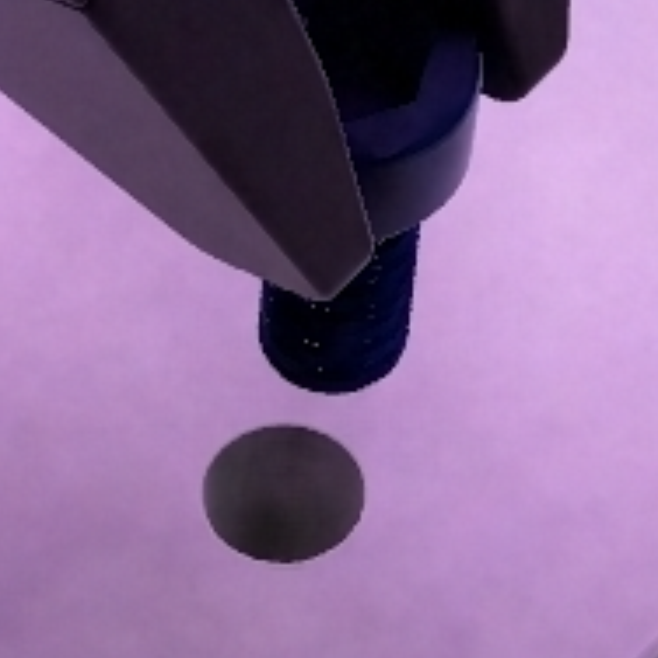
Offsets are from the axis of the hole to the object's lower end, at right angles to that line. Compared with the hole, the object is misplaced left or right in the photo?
Right
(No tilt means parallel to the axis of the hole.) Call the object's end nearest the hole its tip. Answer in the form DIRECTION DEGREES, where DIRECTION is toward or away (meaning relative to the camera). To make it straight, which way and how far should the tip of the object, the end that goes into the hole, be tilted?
toward 4
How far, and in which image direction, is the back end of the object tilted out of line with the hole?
4° to the right
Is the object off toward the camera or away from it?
toward
